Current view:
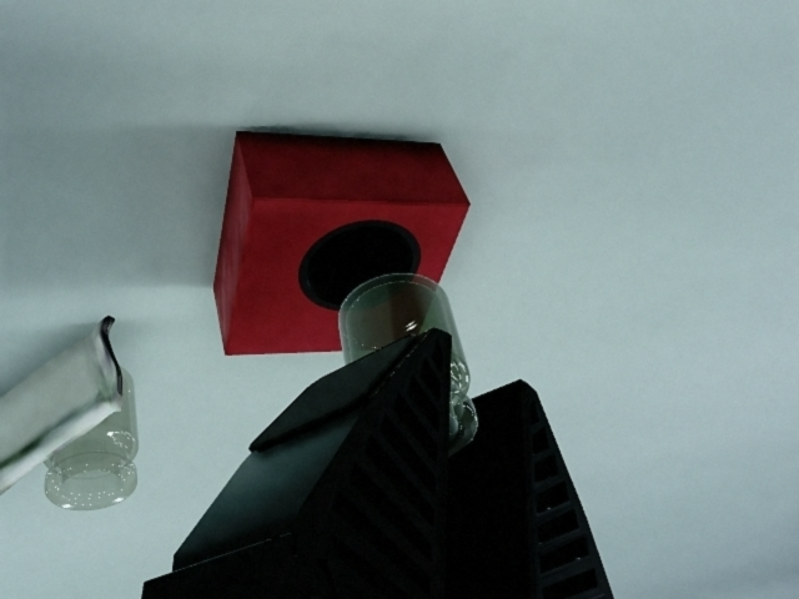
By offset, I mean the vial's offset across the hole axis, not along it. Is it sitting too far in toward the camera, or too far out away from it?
Too far in toward the camera

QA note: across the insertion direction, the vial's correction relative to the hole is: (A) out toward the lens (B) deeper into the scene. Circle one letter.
B

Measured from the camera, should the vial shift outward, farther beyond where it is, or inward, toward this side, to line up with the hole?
Outward

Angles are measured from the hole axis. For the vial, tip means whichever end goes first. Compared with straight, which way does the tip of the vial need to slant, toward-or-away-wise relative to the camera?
Toward the camera

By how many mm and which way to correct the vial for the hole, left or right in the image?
3.3 mm left

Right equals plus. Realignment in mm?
-3.3 mm

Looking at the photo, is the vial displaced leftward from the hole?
No

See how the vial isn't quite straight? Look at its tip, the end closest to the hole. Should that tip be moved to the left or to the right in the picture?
Left

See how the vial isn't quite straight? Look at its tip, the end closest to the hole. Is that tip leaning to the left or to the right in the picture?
Right
